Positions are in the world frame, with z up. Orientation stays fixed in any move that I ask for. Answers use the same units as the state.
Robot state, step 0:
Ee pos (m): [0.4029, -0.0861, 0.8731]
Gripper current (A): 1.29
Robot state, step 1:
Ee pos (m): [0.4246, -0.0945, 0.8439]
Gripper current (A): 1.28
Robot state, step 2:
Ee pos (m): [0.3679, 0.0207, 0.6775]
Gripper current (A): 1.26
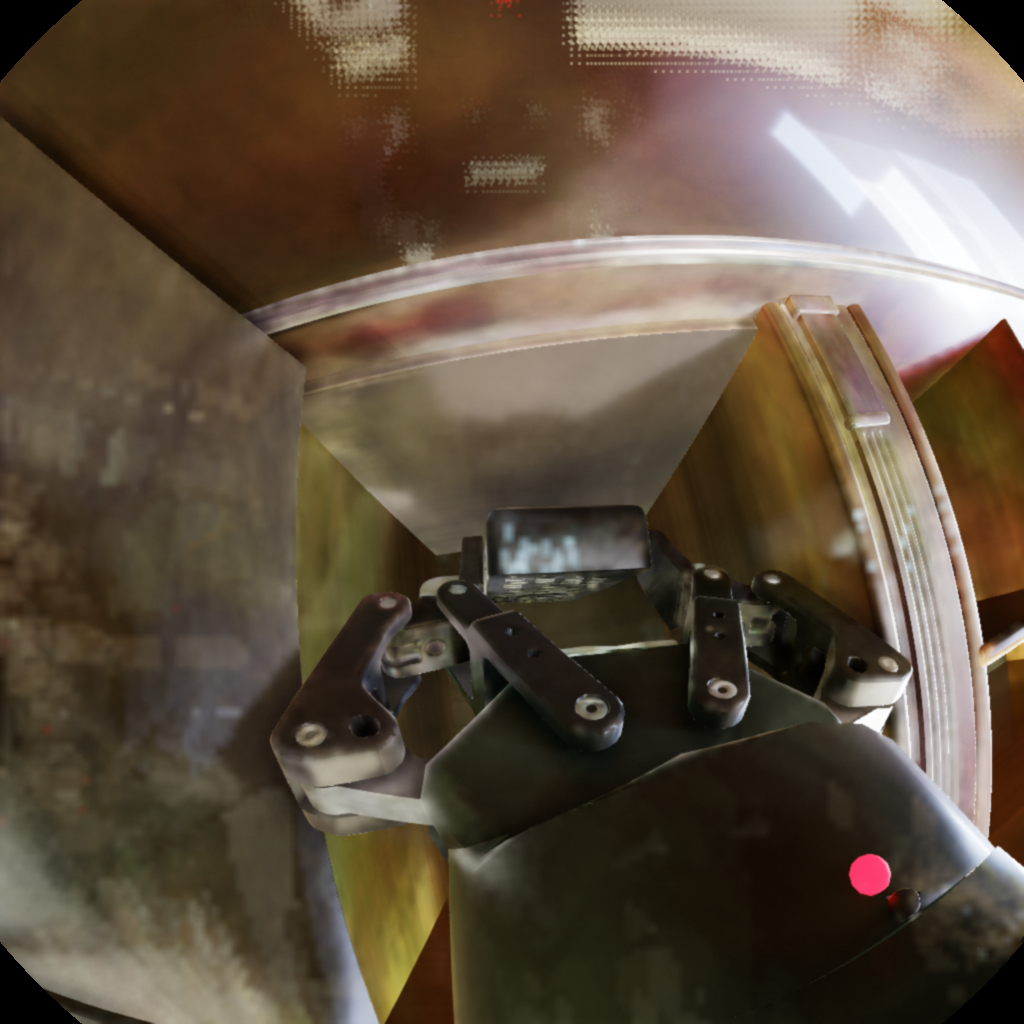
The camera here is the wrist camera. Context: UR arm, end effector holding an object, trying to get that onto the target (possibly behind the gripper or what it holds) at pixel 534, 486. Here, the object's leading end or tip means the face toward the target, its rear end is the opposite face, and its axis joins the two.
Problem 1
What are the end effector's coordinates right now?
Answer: [0.3679, 0.0207, 0.6775]
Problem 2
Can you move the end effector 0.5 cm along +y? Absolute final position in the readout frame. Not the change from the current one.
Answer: [0.3679, 0.0257, 0.6775]
